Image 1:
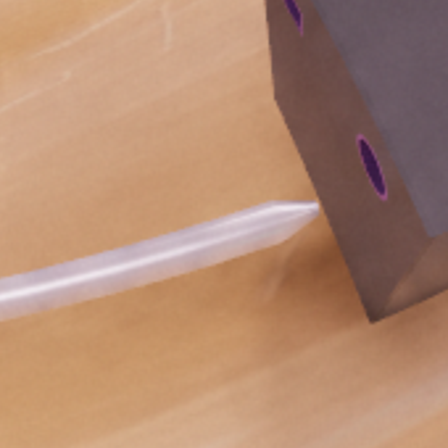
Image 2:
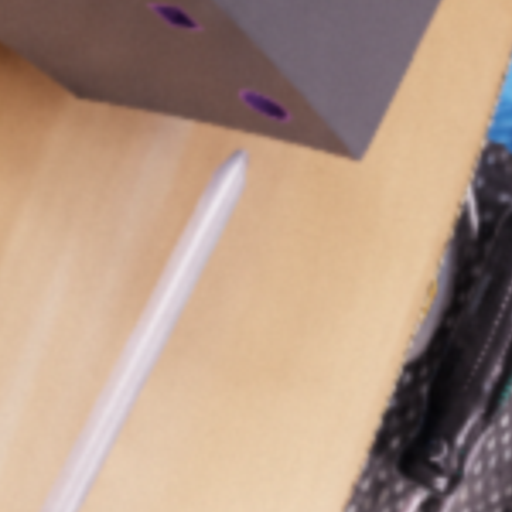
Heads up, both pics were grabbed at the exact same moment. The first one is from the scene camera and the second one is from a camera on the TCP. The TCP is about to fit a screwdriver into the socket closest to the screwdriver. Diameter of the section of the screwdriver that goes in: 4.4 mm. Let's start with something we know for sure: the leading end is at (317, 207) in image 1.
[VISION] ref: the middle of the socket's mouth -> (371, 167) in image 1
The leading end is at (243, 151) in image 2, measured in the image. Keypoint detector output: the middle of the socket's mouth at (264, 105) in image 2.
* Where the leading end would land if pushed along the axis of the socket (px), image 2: (264, 110)

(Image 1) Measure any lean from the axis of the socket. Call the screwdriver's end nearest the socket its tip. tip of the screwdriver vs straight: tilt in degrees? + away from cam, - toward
+2°

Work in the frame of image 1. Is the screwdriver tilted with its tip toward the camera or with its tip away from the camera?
It's tilted 2° with its tip away from the camera.
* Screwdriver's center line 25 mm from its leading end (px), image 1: (82, 279)
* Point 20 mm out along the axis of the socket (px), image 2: (199, 233)
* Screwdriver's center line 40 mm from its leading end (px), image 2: (109, 415)

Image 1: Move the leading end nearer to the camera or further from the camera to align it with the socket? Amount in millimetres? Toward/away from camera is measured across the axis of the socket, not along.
Nearer, 0.5 mm

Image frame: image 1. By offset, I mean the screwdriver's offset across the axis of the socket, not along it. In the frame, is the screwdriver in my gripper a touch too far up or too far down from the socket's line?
down

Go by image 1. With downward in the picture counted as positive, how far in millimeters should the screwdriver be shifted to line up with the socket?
-1.6 mm
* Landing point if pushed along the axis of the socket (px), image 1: (376, 182)
